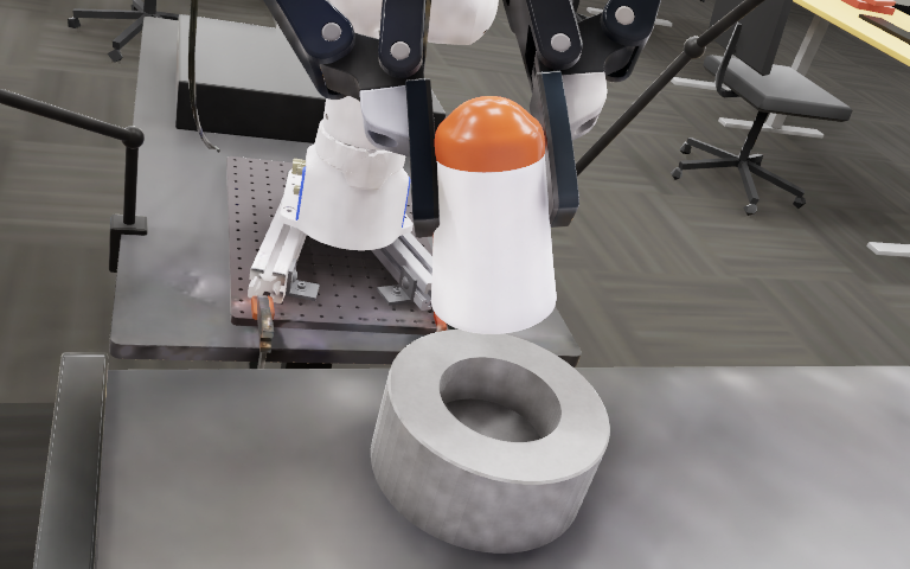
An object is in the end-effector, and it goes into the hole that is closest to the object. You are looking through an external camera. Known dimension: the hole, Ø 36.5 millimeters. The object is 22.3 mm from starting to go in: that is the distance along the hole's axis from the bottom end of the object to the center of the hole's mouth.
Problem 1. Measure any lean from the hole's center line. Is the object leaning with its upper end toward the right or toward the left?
Its upper end is leaning toward the left.

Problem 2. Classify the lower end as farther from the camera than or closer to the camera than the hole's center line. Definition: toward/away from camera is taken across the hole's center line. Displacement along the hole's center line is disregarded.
farther

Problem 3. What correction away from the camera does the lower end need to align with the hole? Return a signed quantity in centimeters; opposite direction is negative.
-1.14

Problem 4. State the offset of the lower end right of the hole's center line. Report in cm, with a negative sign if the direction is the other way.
-1.02

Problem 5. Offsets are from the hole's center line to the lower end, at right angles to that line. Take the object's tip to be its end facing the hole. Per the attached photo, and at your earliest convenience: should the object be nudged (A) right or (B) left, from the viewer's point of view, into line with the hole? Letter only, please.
A
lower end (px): (493, 304)
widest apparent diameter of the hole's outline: 127 px
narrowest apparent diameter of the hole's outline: 78 px
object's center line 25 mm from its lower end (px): (491, 225)
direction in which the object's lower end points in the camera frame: [0.04, 0.88, 0.47]
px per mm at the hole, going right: 3.5
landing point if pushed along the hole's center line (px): (474, 364)
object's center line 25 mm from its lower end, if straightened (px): (516, 230)
